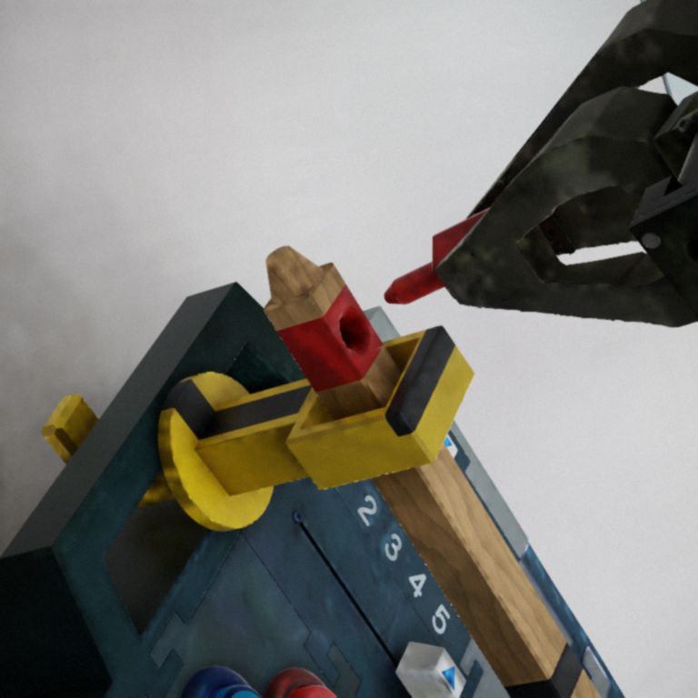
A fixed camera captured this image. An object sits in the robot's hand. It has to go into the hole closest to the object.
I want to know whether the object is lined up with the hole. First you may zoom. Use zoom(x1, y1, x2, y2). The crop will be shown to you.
zoom(270, 230, 450, 410)
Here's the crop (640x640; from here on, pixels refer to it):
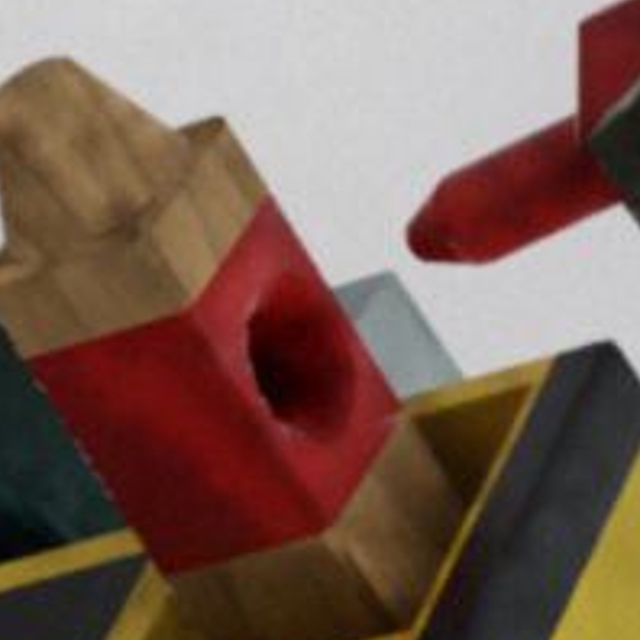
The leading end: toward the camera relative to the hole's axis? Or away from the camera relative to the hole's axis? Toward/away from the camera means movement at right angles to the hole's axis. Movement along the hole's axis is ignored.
Toward
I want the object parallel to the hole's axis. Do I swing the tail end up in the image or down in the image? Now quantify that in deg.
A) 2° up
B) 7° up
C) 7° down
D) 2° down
C
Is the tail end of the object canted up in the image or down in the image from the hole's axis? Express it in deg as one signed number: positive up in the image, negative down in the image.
7
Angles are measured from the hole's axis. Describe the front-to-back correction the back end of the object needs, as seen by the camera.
Leaning away from the camera
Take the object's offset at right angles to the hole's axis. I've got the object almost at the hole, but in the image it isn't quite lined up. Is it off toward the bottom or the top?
top
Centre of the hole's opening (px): (301, 358)
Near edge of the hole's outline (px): (257, 371)
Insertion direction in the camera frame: [-0.79, 0.23, 0.57]
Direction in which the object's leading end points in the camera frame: [-0.71, 0.33, 0.62]
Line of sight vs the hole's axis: 55°
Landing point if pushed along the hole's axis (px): (257, 291)
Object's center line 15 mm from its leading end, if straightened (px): (591, 190)
